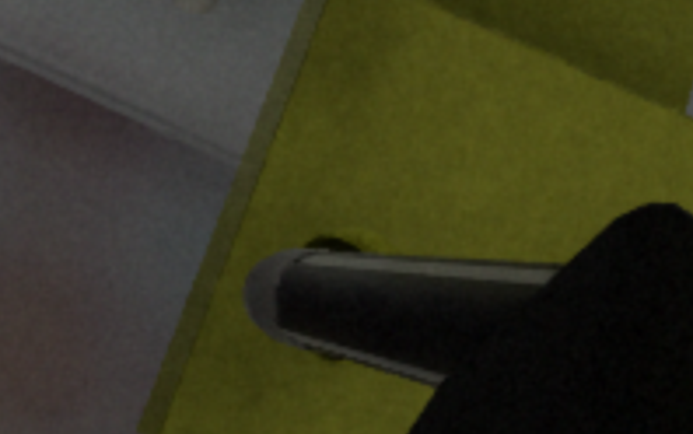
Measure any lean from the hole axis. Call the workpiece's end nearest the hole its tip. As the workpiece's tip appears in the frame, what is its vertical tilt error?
Tip tilted up

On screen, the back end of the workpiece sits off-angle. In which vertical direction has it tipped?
Down

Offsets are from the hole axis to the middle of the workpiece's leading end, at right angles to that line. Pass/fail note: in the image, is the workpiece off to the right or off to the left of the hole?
Off to the left

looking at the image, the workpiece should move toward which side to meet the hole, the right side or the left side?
the right side

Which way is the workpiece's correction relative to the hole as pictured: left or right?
Right
